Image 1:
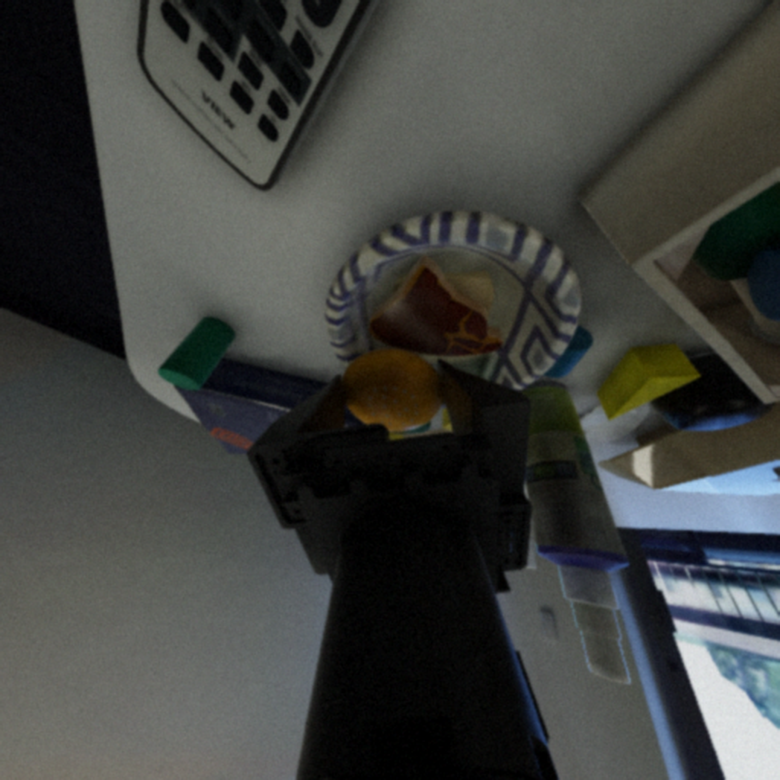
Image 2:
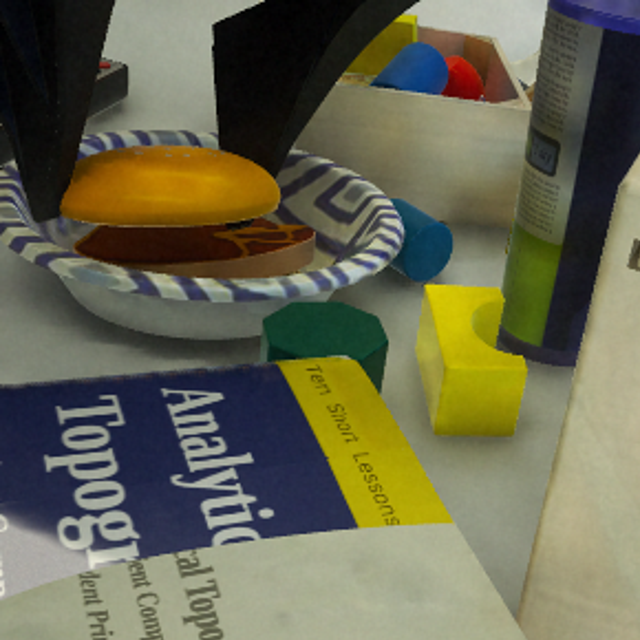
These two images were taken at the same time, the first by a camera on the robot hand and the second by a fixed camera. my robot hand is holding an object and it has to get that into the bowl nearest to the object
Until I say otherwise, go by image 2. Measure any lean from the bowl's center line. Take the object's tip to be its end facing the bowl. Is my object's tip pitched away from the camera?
No.

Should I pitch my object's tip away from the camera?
Yes.

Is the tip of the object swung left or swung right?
It's swung right.

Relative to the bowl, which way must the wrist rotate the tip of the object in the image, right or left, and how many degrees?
Left, 5 degrees

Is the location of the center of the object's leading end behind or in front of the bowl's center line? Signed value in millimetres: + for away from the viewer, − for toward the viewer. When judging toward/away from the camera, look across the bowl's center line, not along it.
-41
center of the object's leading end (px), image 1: [392, 388]
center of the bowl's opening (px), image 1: [438, 350]
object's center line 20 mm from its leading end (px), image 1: [389, 407]
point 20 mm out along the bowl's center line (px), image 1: [437, 374]
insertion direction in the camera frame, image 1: [0.14, -0.82, 0.56]
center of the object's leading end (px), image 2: [168, 211]
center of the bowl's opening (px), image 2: [205, 198]
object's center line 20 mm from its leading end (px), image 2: [163, 151]
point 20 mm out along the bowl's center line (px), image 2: [206, 148]
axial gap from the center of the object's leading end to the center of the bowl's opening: 12 mm
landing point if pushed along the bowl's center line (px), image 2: [168, 243]
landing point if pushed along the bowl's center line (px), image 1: [394, 376]
